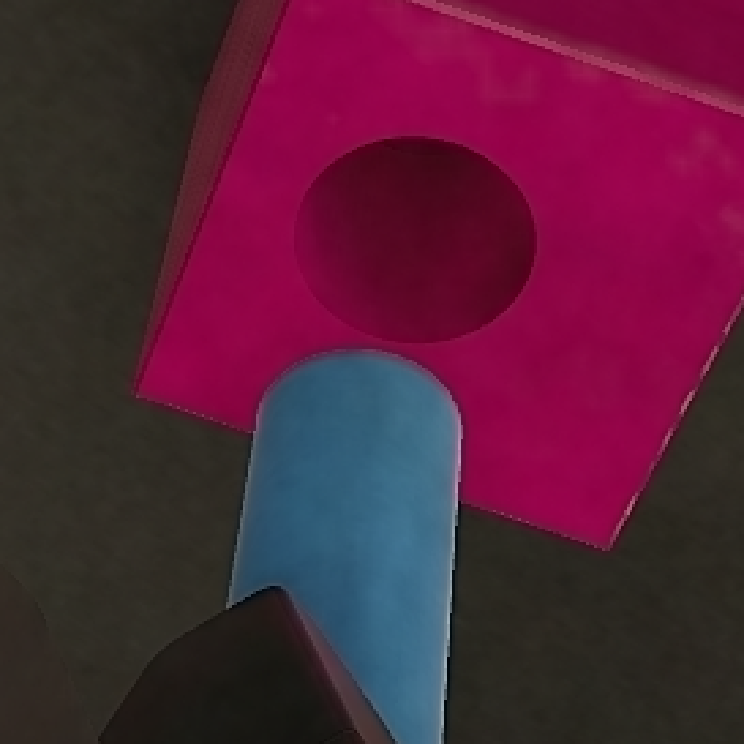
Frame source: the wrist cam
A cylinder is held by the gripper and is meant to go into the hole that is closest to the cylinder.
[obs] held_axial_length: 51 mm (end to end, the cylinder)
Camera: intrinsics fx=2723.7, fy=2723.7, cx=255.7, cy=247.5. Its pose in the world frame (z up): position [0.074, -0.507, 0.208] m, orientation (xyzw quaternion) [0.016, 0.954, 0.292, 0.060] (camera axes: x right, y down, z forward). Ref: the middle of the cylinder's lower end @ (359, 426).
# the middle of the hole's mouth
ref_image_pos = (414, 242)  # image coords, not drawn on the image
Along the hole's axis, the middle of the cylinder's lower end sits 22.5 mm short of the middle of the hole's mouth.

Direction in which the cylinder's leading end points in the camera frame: [0.10, -0.58, 0.81]
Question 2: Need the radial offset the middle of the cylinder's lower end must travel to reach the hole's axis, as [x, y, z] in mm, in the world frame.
[-3.0, -2.2, 0.0]
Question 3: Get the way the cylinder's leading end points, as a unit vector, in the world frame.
[0.00, -0.02, -1.00]
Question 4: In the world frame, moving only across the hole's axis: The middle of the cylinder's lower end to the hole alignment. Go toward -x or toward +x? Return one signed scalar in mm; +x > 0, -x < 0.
-3.0
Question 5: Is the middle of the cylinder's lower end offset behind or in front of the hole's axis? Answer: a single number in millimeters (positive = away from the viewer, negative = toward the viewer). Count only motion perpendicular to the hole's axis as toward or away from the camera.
+2.6
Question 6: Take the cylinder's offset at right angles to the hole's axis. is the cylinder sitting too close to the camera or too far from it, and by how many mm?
too far from the camera, 2.6 mm
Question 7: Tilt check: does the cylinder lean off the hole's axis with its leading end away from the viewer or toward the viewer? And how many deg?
Toward, 1°
